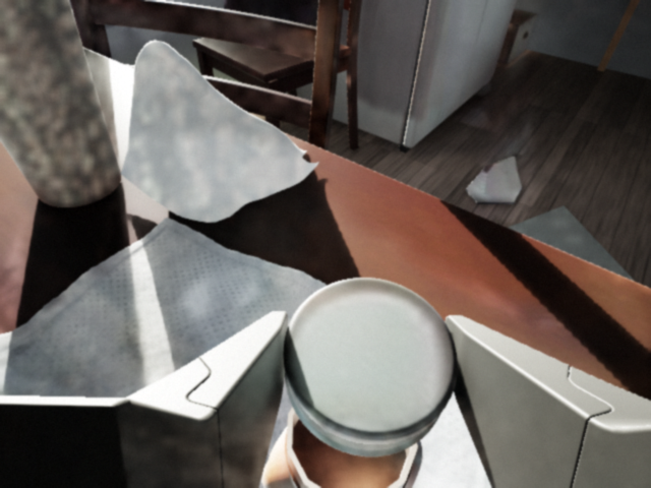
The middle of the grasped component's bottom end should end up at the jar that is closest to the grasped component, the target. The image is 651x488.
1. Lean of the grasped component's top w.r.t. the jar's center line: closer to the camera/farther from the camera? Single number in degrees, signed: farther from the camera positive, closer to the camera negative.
-4.9
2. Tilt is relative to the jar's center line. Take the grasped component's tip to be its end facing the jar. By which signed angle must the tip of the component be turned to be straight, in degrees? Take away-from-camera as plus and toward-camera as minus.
-4.9°
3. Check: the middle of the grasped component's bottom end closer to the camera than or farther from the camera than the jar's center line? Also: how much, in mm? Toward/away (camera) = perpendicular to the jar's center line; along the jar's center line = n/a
10 mm farther
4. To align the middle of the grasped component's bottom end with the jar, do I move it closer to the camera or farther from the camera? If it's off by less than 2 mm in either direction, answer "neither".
closer
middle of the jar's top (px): [351, 430]
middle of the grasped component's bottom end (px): [365, 369]
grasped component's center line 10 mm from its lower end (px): [369, 351]
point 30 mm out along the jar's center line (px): [362, 377]
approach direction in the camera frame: [-0.04, 0.72, 0.70]
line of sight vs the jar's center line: 21.8°
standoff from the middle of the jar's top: 17 mm
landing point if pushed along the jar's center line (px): [359, 397]
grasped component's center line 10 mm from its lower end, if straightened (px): [369, 348]
